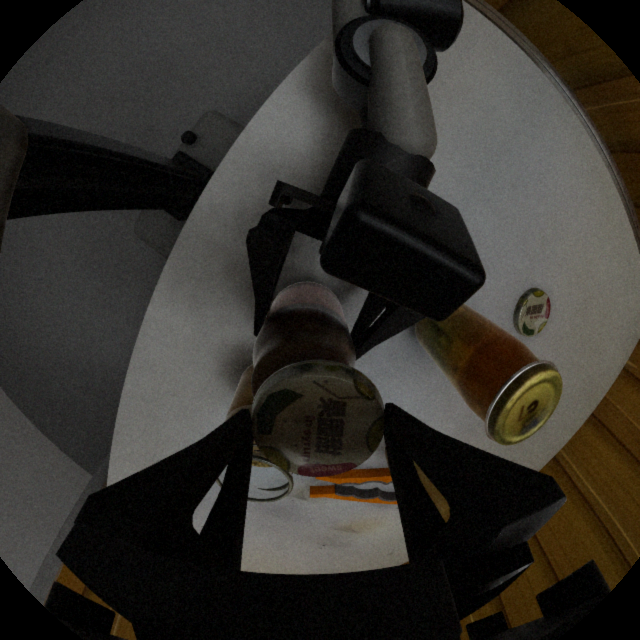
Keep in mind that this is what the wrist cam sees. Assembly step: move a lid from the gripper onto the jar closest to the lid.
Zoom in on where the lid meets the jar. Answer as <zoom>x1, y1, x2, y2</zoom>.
<zoom>200, 280, 420, 500</zoom>
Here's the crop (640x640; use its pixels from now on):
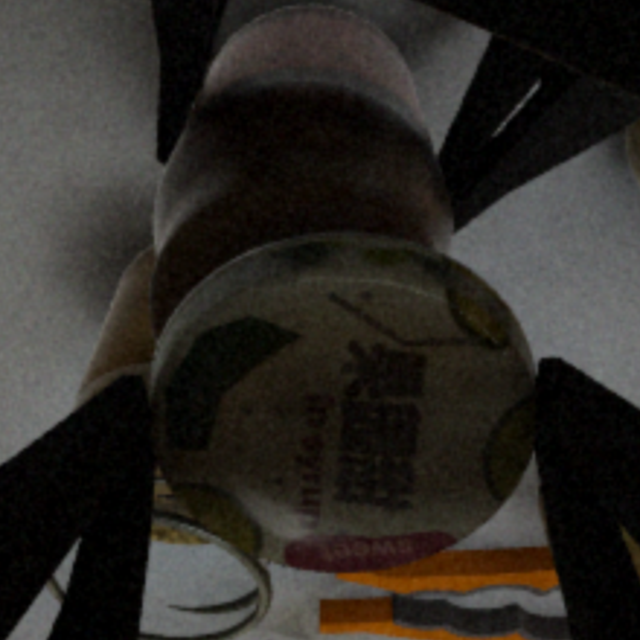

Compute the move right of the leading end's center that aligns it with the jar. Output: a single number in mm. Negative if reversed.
-7

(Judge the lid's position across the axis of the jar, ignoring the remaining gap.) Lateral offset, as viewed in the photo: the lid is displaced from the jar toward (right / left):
Right

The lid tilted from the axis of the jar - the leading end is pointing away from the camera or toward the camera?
Away
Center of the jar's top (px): (297, 333)
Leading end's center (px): (343, 405)
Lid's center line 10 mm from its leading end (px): (344, 445)
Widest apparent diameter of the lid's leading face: 383 px
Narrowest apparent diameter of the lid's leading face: 312 px
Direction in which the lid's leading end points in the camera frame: [-0.02, -0.24, 0.97]
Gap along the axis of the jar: 19 mm
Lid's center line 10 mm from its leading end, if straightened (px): (344, 451)
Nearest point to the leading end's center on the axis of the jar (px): (294, 404)
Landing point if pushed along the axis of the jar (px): (340, 334)
